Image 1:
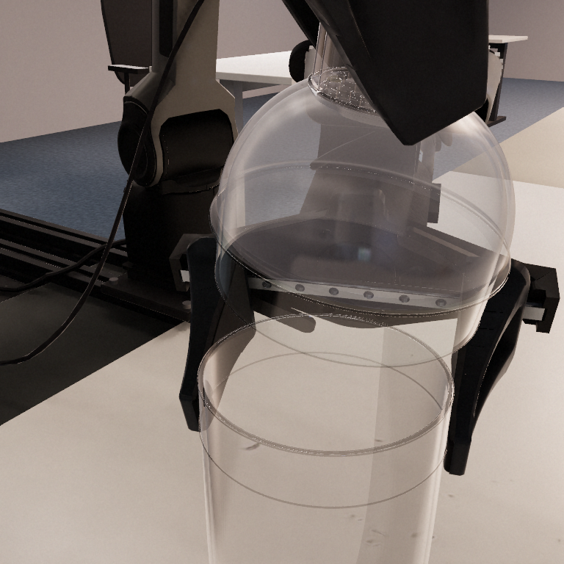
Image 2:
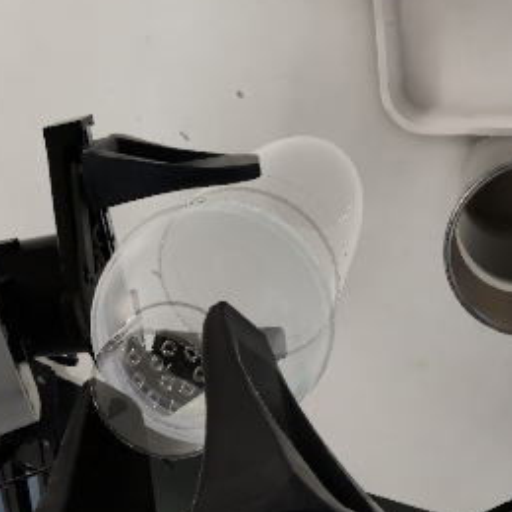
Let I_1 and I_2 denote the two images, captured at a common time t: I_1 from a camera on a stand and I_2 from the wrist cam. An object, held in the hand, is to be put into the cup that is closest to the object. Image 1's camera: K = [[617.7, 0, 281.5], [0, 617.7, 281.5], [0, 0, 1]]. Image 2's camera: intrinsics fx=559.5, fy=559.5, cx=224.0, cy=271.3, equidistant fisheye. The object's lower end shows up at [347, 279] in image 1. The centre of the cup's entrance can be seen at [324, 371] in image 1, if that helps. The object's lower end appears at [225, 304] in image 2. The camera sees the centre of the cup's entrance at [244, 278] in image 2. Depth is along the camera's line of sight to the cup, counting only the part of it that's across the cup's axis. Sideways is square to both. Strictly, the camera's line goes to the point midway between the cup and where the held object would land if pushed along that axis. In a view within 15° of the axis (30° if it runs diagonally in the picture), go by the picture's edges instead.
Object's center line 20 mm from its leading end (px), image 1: [359, 221]
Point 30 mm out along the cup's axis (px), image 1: [327, 291]
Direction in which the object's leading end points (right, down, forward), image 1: [-0.12, 0.83, 0.54]
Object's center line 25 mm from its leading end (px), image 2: [208, 328]
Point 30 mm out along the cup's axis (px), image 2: [222, 310]
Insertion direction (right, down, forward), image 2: [0.33, -0.42, 0.85]
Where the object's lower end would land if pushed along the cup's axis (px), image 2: [252, 264]
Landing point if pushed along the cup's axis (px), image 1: [341, 381]
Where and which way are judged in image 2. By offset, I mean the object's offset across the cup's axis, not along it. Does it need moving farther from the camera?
Yes.
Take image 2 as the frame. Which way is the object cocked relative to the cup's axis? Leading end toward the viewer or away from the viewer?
Away
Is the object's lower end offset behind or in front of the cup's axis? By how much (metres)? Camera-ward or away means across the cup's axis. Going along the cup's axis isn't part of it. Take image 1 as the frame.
In front, 0.0057 m
